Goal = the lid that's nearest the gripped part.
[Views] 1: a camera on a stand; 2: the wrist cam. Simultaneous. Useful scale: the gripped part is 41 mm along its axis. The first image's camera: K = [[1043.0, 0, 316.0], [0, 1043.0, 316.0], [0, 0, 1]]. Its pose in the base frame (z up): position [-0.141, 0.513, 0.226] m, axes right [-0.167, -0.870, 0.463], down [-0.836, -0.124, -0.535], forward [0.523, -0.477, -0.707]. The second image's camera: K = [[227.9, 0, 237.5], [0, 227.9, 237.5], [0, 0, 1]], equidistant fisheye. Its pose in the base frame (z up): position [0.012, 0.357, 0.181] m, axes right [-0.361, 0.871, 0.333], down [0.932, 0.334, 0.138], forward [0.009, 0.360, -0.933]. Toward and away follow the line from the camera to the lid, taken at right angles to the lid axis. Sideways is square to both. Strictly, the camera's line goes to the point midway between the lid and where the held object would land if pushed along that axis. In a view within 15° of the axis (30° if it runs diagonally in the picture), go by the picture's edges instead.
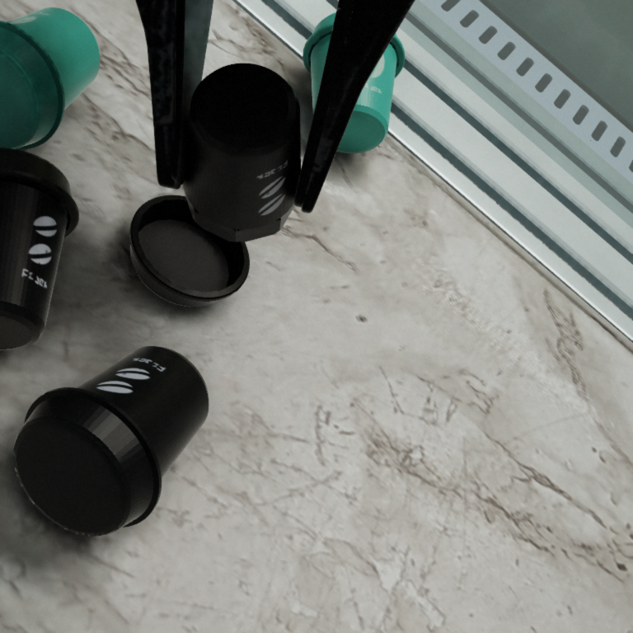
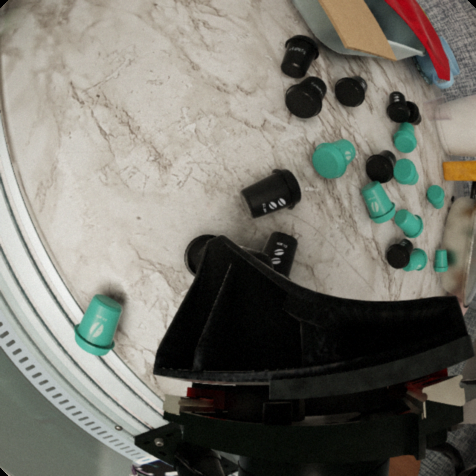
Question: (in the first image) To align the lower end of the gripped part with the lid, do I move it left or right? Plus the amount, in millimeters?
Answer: left, 3.3 mm
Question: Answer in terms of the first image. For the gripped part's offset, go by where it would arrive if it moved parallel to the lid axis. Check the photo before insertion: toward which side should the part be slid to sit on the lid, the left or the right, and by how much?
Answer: The left, 3.3 mm
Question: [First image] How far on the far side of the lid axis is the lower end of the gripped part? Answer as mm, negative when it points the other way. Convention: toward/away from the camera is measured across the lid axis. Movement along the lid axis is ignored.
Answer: -0.4
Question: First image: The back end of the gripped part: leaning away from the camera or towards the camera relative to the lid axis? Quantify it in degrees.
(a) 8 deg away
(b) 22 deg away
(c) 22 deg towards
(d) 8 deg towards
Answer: c
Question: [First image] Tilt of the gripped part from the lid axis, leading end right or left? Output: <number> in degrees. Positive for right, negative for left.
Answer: 15
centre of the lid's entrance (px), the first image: (192, 244)
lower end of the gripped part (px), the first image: (240, 192)
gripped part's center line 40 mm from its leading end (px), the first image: (245, 106)
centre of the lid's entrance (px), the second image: (207, 257)
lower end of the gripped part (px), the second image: (213, 262)
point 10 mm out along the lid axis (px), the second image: (210, 260)
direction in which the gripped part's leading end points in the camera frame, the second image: [-0.71, -0.10, 0.70]
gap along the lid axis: 27.3 mm
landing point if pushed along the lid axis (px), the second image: (205, 254)
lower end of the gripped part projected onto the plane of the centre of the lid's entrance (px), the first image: (201, 251)
